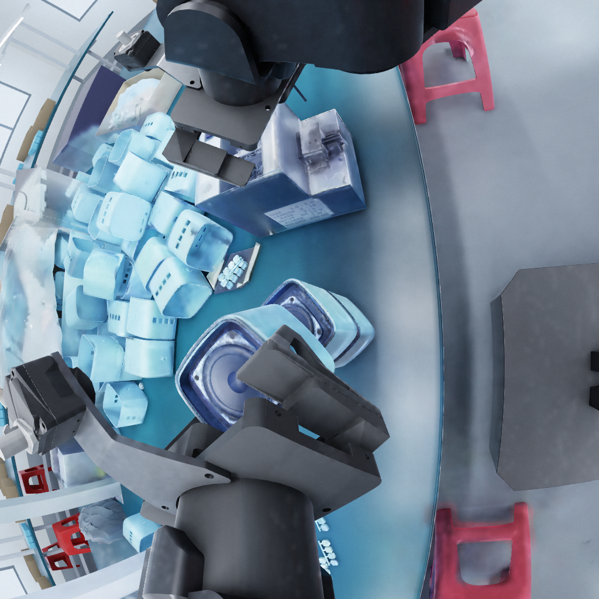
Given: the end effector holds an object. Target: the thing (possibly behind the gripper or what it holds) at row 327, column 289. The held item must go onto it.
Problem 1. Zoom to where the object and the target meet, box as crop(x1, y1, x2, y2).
crop(140, 250, 410, 520)
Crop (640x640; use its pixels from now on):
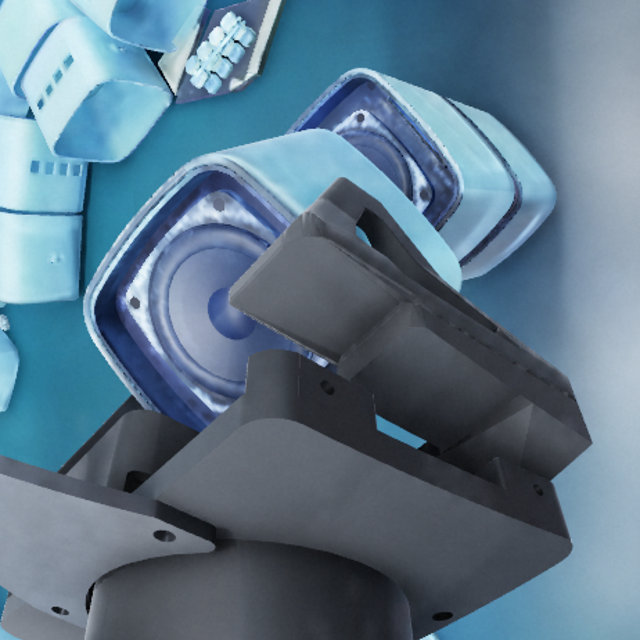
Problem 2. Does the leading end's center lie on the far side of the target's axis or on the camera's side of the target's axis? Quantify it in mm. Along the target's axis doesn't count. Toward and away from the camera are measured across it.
13.4 mm to the camera's side
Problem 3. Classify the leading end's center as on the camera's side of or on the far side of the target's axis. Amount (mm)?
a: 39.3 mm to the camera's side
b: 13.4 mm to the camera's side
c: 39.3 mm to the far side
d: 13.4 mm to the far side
b
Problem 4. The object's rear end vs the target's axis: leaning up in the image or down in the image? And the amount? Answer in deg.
12° down
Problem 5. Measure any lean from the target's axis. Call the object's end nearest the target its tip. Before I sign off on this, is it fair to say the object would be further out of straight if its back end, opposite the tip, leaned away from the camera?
No
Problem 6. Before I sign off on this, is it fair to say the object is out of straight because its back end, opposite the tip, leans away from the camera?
No
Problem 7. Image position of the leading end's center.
(324, 268)
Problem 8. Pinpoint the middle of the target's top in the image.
(353, 184)
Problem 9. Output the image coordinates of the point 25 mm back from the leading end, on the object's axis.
(291, 291)
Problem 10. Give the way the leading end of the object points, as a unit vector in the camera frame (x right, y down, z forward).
[0.31, -0.08, 0.95]
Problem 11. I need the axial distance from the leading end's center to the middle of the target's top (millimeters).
44.2
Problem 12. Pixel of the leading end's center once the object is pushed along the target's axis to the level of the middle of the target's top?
(386, 260)
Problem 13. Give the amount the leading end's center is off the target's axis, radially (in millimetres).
31.8
